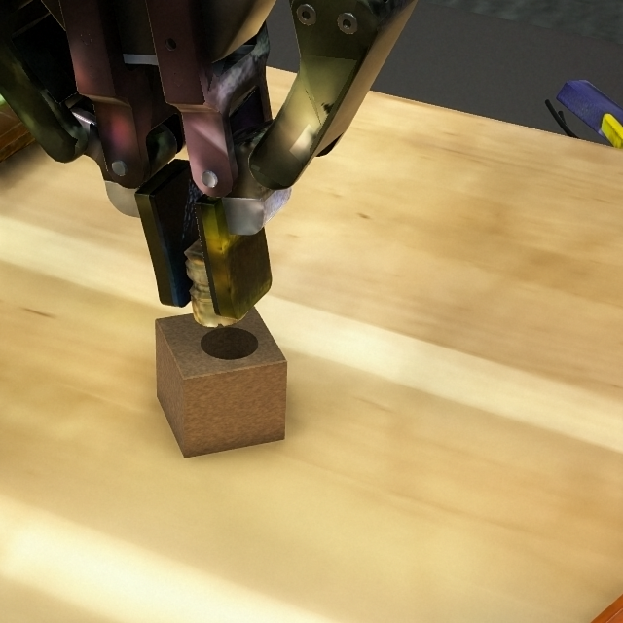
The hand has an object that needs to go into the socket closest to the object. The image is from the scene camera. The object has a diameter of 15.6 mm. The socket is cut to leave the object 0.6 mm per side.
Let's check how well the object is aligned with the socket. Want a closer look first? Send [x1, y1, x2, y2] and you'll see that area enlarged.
[160, 300, 280, 420]
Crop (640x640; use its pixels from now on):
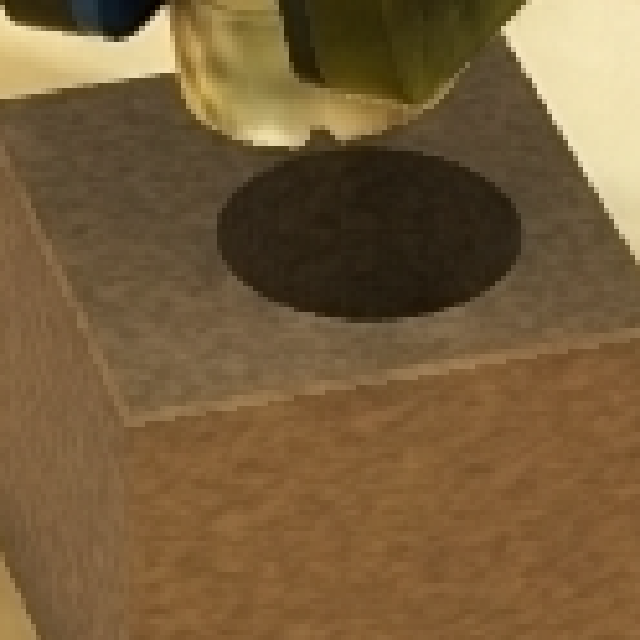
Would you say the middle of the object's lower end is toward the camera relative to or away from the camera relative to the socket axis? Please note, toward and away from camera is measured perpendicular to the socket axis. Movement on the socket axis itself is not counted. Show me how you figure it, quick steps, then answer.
Lower end at (328, 85), socket at (369, 232)
Gap along the axis ≈ 12.4 mm
Pushed straight in, it lands at (327, 279)
Its miss has a component of 47.1 px toward the camera
Scale that way ≈ 10.41 px/mm
Offset = 47.1 / 10.41 = 4.5 mm
=> toward
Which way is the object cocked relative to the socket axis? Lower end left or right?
right
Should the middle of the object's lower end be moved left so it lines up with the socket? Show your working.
Lower end at (328, 85), socket at (369, 232)
Gap along the axis ≈ 12.4 mm
Pushed straight in, it lands at (327, 279)
Its miss has a component of 42.1 px left
Scale that way ≈ 18.38 px/mm
Offset = 42.1 / 18.38 = 2.3 mm
=> no
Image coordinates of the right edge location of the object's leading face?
(471, 66)
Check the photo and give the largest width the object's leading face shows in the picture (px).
289 px
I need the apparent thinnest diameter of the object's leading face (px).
144 px
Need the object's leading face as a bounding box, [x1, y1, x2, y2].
[186, 11, 470, 162]
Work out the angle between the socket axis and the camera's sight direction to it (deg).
56°
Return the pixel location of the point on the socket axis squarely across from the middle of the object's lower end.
(371, 39)
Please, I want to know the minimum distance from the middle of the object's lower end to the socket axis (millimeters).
5.1 mm
